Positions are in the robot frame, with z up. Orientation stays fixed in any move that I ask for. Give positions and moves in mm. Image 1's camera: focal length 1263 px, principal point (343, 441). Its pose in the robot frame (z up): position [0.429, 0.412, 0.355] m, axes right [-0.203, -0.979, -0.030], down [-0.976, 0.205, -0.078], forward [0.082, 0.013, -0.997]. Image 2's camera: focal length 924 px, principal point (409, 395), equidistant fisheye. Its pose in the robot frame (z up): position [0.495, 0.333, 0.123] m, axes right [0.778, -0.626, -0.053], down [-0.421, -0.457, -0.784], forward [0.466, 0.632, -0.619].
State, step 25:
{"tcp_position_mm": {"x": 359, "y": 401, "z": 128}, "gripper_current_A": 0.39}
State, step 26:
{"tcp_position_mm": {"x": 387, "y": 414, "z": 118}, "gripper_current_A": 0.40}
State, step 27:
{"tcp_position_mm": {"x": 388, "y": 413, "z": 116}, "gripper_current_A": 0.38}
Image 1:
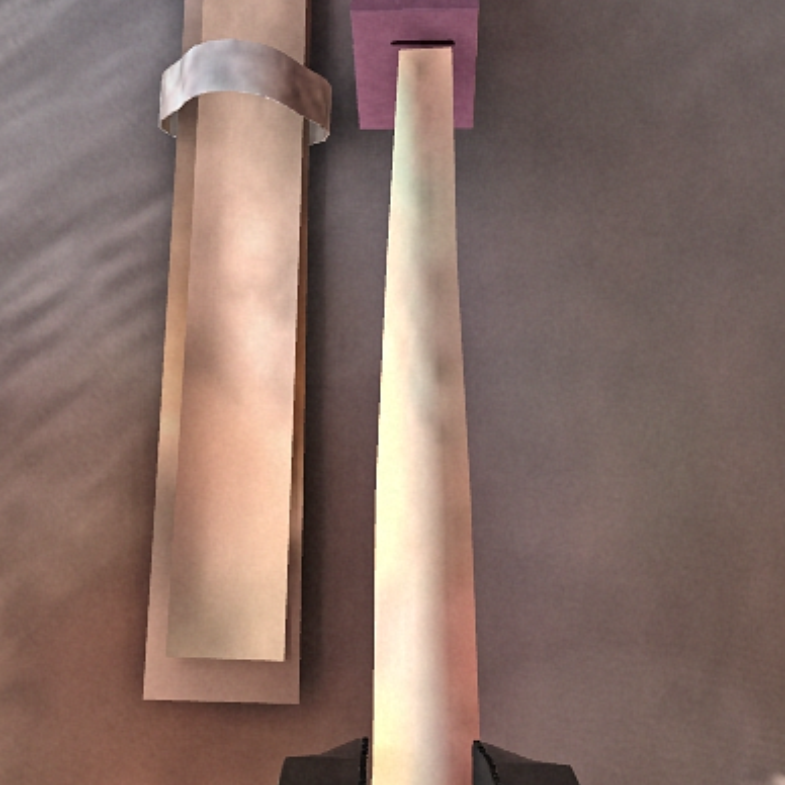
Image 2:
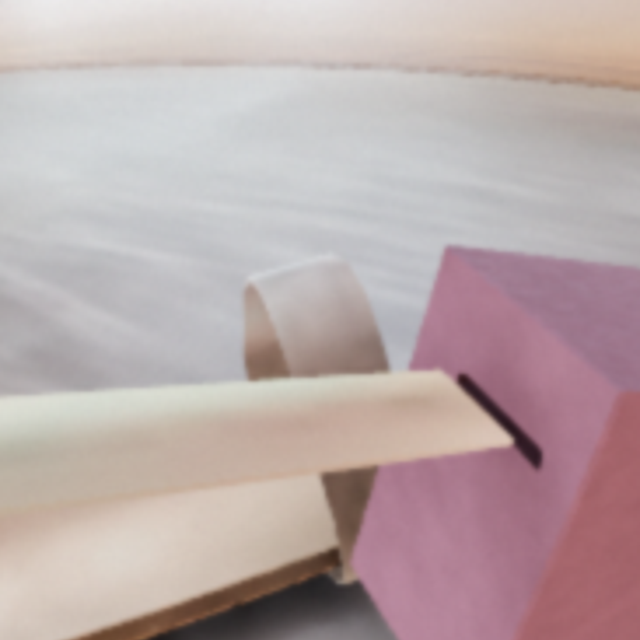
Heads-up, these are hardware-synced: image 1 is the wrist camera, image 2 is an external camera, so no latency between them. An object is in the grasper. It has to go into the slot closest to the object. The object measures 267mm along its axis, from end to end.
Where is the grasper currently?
{"x": 388, "y": 413, "z": 116}
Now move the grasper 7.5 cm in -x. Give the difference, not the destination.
{"x": -75, "y": 0, "z": 0}
